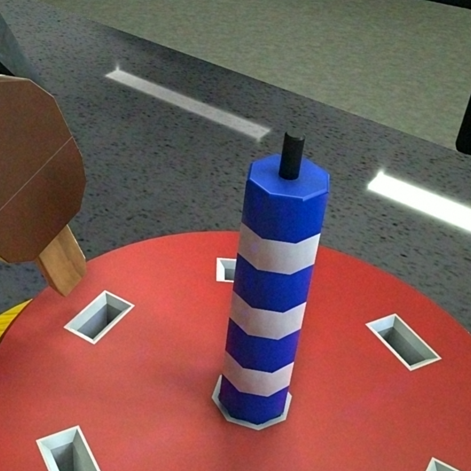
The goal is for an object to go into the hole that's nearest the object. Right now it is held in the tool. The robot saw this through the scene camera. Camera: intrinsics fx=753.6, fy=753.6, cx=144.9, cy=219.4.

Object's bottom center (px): (74, 284)
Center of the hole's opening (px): (99, 316)
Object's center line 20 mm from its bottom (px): (35, 216)
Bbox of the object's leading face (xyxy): [60, 269, 88, 299]
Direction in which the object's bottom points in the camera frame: [0.31, 0.70, 0.64]
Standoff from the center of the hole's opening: 6.2 mm
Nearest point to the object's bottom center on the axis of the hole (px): (99, 294)
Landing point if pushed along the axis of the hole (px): (75, 306)
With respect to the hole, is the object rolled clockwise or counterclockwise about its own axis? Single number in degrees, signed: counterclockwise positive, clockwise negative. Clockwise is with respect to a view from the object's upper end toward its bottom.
-3
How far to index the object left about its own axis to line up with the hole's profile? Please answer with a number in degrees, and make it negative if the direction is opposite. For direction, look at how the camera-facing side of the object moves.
-3
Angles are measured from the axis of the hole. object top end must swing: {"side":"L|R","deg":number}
{"side":"R","deg":20}
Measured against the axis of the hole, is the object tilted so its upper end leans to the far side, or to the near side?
Near side
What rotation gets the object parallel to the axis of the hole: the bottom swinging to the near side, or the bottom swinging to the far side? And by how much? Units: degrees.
4° to the near side
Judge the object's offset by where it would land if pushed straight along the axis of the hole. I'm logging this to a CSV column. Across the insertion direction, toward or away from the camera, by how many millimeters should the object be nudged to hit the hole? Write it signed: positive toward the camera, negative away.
3.2
